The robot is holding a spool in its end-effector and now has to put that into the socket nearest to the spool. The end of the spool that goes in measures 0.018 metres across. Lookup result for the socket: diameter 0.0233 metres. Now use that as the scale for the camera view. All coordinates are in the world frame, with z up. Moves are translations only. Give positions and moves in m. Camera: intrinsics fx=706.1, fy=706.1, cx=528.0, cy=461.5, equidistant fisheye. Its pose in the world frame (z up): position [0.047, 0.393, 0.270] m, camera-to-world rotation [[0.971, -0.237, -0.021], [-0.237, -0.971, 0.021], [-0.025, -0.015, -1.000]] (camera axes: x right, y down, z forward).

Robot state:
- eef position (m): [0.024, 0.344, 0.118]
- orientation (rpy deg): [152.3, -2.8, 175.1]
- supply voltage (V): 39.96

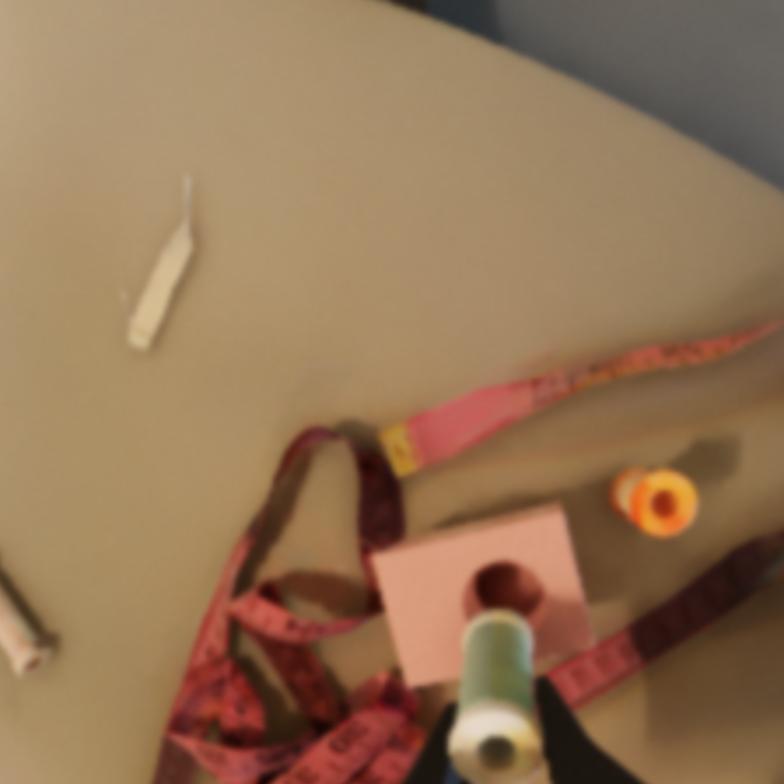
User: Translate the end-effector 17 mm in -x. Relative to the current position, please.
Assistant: [-0.017, 0.000, 0.000]
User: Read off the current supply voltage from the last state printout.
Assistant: 39.96 V
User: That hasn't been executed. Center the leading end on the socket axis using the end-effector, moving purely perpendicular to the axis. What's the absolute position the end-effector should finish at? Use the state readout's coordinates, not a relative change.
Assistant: [0.027, 0.351, 0.118]
